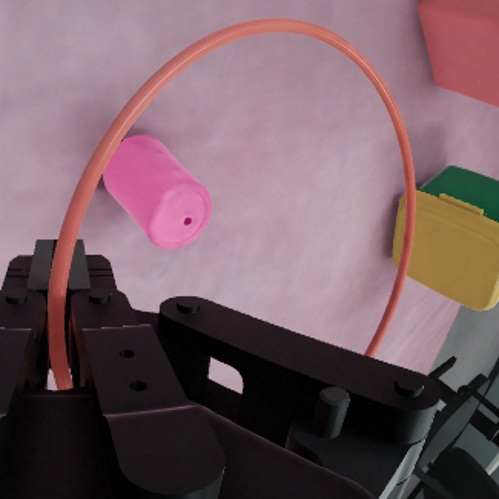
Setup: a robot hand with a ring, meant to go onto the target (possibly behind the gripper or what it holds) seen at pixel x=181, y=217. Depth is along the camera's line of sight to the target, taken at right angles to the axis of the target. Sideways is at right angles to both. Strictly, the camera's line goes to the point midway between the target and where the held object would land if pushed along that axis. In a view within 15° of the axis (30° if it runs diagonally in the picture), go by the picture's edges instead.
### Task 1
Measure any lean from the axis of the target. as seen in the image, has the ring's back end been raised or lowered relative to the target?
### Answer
it's been raised.

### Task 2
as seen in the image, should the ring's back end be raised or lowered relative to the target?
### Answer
it should be lowered.

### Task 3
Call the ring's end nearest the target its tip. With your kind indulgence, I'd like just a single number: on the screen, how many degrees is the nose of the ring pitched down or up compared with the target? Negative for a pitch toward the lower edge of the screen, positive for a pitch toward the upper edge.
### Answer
-13°

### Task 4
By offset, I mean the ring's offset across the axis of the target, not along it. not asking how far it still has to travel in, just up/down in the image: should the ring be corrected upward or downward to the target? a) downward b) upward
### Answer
a
